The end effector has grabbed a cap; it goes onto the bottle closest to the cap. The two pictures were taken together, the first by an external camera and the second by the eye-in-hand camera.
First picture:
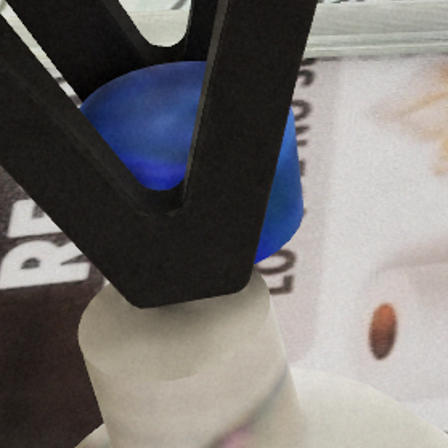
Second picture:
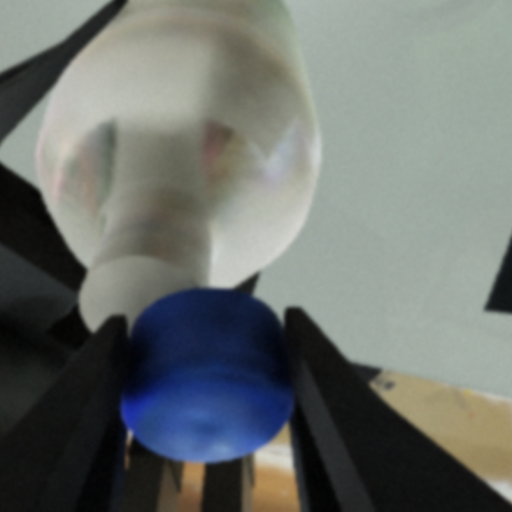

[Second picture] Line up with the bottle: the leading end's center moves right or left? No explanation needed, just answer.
left

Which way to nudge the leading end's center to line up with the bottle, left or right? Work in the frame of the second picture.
left

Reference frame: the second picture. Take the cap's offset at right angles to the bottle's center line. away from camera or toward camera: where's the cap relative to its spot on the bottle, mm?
away from camera, 1.0 mm

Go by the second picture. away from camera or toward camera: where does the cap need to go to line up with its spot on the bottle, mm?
toward camera, 1.0 mm

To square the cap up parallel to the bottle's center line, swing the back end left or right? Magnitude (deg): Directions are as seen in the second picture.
left, 6°

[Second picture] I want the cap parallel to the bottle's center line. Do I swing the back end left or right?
left

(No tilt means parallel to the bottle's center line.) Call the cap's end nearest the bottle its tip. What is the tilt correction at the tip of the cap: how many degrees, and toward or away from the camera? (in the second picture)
5° away from the camera
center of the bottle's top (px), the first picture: [173, 316]
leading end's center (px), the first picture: [190, 218]
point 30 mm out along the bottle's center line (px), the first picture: [116, 121]
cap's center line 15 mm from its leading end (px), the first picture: [177, 114]
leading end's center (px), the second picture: [207, 341]
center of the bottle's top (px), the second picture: [142, 308]
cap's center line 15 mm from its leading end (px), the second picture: [208, 418]
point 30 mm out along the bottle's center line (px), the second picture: [104, 456]
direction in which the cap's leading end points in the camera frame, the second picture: [-0.07, -0.53, 0.85]
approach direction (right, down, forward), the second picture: [0.02, -0.43, 0.90]
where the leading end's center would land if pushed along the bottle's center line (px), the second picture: [209, 322]
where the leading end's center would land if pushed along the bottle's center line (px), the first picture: [199, 247]
